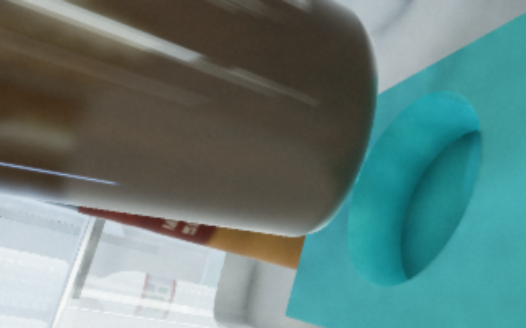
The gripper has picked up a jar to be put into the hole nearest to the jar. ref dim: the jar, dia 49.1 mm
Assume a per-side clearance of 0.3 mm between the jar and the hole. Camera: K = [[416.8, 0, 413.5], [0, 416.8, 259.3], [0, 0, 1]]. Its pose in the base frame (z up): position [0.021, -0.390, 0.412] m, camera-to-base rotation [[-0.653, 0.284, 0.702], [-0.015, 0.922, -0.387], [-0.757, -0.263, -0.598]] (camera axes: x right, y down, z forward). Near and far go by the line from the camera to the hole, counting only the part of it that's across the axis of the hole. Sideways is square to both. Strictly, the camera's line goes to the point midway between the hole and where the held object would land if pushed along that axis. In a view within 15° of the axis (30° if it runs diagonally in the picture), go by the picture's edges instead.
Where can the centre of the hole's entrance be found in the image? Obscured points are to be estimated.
(403, 187)

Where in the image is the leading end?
(329, 132)

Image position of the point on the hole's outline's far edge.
(363, 166)

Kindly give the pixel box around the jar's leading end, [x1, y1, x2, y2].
[290, 23, 384, 233]

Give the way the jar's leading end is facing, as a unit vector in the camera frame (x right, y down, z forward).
[0.80, 0.11, 0.59]

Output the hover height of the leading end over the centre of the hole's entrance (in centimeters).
2.01 cm

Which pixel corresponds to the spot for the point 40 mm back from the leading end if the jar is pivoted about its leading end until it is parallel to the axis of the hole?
(120, 26)

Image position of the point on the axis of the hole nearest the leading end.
(331, 153)

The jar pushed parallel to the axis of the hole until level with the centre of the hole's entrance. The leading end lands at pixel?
(398, 167)

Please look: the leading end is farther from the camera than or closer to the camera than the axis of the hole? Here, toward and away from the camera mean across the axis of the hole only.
Farther

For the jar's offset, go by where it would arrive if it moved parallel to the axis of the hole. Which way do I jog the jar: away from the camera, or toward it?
toward

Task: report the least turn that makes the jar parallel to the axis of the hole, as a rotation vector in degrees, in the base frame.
[8, -4, 0]

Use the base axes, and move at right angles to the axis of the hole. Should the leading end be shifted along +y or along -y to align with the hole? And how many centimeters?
+y, 0.71 cm

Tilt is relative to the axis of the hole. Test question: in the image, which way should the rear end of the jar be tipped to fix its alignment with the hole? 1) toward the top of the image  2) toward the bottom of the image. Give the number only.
1

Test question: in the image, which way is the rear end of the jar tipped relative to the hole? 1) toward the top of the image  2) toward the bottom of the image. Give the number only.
2

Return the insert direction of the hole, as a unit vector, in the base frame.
[0.00, 0.00, -1.00]

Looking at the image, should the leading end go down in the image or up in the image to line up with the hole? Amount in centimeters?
Down, 0.40 cm

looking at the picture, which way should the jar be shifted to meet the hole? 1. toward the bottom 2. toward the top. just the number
1

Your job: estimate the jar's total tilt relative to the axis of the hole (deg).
9 deg
